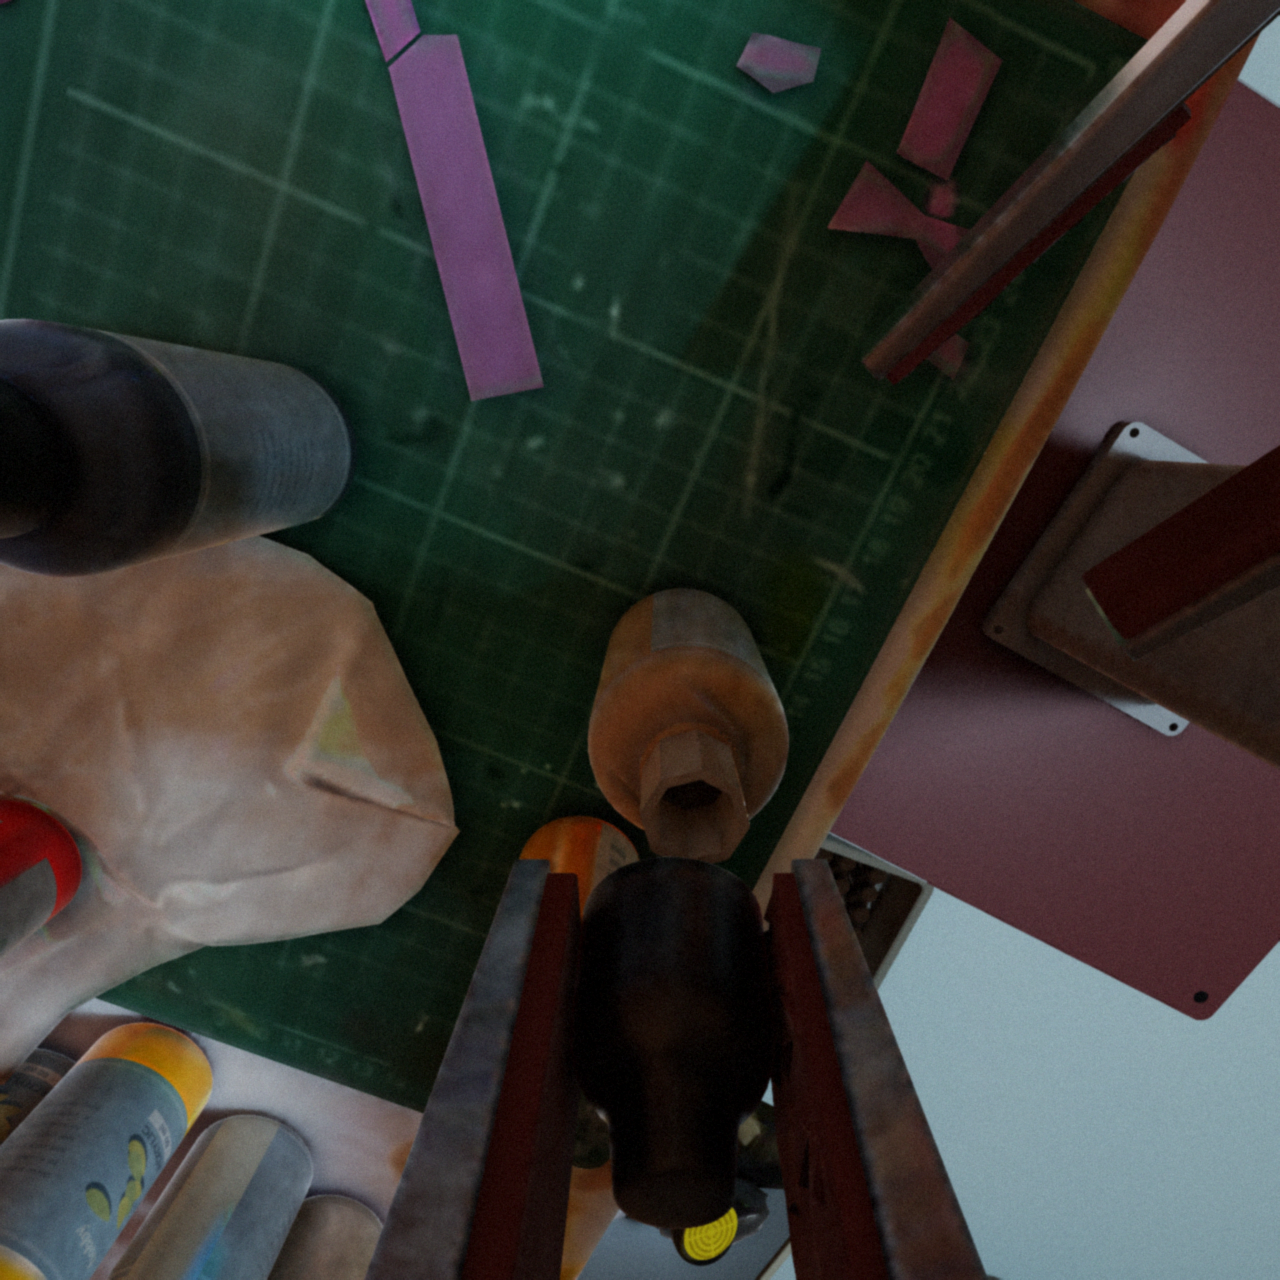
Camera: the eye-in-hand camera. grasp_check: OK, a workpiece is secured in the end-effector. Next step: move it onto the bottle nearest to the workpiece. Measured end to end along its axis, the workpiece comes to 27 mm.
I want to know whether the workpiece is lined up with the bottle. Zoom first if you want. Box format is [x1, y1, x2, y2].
[150, 510, 920, 1280]
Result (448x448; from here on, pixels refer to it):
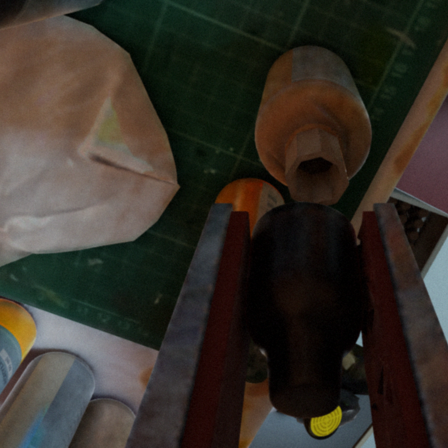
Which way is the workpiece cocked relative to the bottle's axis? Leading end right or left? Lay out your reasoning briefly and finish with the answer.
Leading end at (303, 237)
20 mm back along its center line: (303, 348)
If it were straight, that would be at (306, 323)
The difference has a component of 4.0 px left
At about 6.85 px/mm, that's 4.0 / 6.85 = 0.6 mm
Its tail end leans asin(0.6 / 20) = 2° that way, so its leading end points right
Answer: right
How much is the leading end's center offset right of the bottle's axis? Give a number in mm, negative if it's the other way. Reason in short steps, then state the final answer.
Leading end at (303, 237), bottle at (316, 180)
Gap along the axis ≈ 21.1 mm
Pushed straight on, it lands at (302, 181)
Its miss has a component of 14.8 px left
Scale that way ≈ 4.3 px/mm
Offset = 14.8 / 4.3 = 3.4 mm
Answer: -3.4
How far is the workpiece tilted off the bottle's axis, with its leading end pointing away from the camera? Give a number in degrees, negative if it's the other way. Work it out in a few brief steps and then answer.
Leading end at (303, 237)
20 mm back along its center line: (303, 348)
If it were straight, that would be at (306, 323)
The difference has a component of 28.9 px away from the camera
At about 5.57 px/mm, that's 28.9 / 5.57 = 5.2 mm
Its tail end leans asin(5.2 / 20) = 15° that way, so its leading end points toward the camera
Answer: -15
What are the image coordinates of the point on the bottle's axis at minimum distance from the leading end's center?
(322, 236)
